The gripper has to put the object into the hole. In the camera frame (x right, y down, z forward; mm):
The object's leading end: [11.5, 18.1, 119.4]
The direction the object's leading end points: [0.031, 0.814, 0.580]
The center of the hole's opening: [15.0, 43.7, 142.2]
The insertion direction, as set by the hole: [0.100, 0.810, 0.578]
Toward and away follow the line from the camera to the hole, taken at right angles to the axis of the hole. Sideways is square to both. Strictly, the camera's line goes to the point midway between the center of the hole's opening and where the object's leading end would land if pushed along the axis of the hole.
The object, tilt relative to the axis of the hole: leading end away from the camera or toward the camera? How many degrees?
0°

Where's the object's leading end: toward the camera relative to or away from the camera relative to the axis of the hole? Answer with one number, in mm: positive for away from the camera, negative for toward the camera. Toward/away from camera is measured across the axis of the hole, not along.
-3.7

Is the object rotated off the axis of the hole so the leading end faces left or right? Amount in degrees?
Left, 4°
